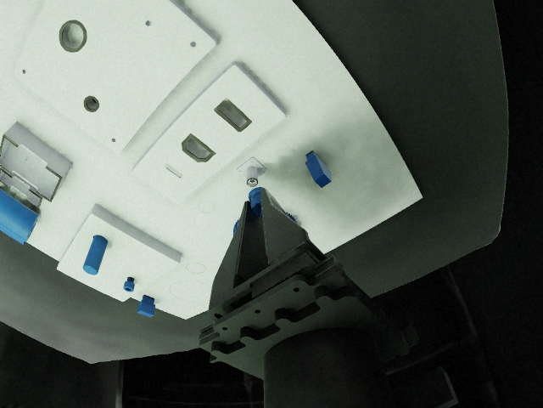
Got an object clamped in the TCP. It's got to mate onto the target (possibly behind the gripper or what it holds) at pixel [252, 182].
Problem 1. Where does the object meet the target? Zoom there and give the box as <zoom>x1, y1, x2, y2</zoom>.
<zoom>200, 140, 300, 240</zoom>
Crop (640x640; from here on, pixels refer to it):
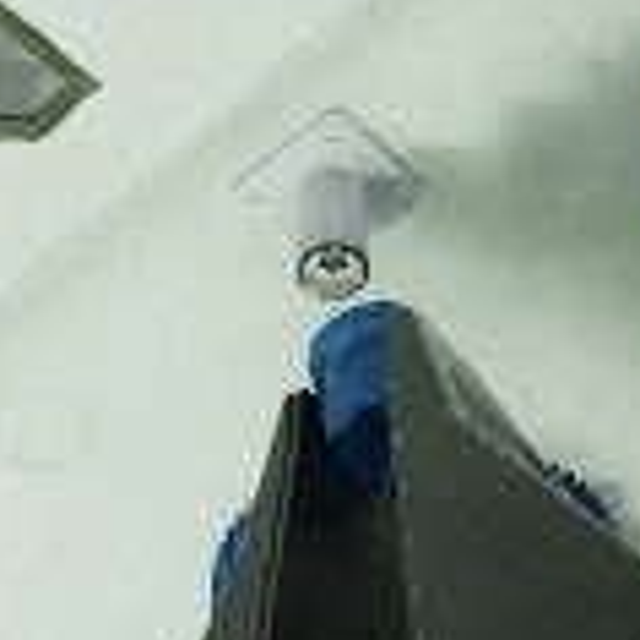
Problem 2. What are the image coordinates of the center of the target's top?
x=333, y=274
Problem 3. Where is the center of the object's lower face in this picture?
x=372, y=351
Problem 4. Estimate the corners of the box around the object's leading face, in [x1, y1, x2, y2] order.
[306, 298, 437, 401]
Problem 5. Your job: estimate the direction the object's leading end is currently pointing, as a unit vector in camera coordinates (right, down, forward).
[-0.20, -0.65, 0.73]
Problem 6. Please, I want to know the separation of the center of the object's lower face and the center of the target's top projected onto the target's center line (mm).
11.2
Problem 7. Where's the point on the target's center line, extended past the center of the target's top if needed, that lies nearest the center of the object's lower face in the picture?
x=335, y=339
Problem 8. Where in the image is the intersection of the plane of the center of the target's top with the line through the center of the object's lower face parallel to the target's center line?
x=368, y=285
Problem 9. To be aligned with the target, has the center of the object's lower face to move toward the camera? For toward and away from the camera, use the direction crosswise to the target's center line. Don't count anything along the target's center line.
yes
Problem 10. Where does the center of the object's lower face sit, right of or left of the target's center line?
right
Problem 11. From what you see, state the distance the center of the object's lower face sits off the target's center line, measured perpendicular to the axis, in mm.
4.4
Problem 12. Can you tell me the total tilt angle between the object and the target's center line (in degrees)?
8
